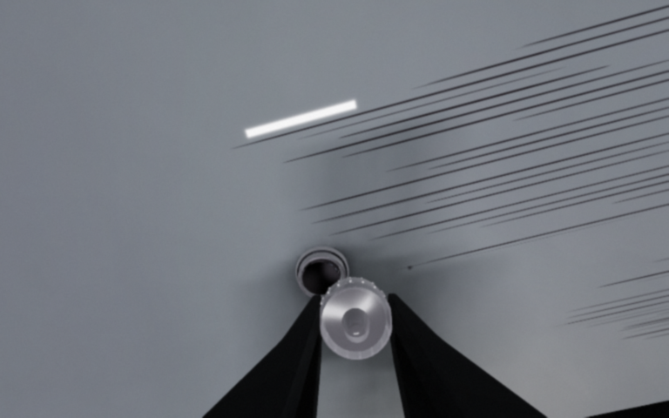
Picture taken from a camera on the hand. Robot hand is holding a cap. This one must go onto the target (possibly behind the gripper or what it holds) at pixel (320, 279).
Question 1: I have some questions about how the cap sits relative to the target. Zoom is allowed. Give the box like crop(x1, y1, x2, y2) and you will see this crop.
crop(240, 208, 450, 418)
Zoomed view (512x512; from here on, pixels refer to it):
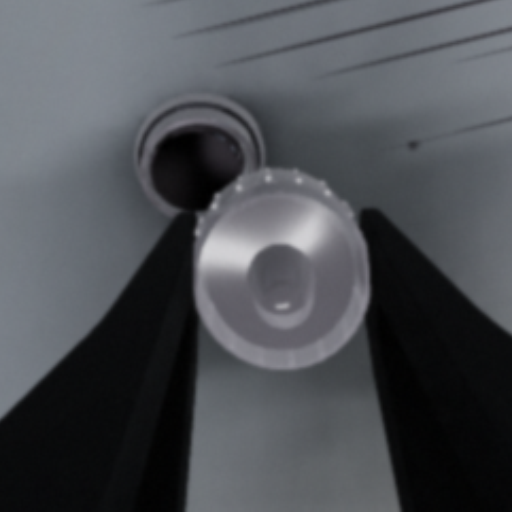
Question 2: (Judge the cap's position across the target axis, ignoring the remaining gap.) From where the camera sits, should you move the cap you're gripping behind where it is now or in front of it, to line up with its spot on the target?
In front
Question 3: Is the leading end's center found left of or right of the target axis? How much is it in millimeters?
15.5 mm right
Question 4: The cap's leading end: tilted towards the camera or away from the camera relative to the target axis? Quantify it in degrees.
21° away
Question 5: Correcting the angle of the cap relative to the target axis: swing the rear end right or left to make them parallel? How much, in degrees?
3° right
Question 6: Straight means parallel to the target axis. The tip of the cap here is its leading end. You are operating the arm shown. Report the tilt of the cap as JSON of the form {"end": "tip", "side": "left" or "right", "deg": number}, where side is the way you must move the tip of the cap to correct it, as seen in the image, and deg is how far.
{"end": "tip", "side": "left", "deg": 3}
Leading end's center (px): [277, 252]
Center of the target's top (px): [195, 173]
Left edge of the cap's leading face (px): [192, 255]
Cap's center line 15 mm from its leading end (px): [281, 283]
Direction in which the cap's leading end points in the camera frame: [0.04, 0.10, 0.99]
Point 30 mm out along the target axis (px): [189, 271]
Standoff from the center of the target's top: 21.1 mm
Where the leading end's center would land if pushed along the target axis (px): [267, 186]
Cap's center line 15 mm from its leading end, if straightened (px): [287, 316]
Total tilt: 21°
